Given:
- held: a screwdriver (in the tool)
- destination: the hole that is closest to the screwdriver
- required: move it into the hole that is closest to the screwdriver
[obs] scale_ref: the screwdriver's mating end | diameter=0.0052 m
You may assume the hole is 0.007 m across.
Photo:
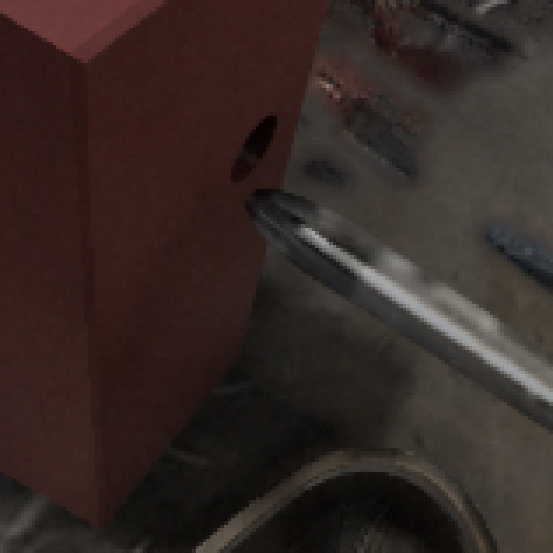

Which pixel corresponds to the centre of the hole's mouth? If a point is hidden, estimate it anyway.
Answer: (253, 149)

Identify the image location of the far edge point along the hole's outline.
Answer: (262, 155)

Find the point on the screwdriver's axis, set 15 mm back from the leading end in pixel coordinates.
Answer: (410, 301)

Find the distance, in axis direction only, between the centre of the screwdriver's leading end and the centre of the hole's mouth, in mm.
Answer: 4.2

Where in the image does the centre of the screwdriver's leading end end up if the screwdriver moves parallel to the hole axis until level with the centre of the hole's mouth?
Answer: (201, 166)

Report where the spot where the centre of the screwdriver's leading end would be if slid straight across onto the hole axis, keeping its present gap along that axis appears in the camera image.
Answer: (294, 174)

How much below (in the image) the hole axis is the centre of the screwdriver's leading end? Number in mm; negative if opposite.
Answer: +3.5

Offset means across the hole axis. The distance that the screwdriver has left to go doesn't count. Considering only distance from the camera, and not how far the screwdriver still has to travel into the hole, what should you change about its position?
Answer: Move it farther from the camera

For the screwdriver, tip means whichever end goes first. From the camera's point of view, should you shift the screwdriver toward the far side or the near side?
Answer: The far side

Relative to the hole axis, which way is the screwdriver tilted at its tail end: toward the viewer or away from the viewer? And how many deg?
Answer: 0.9° toward

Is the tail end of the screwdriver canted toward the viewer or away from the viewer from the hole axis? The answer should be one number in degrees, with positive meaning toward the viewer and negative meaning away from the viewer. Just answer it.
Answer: +0.9

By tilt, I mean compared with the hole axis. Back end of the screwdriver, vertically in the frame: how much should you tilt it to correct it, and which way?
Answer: 1.5°, up

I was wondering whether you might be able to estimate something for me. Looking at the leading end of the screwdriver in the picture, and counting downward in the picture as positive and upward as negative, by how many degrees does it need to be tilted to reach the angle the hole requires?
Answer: +1.5°
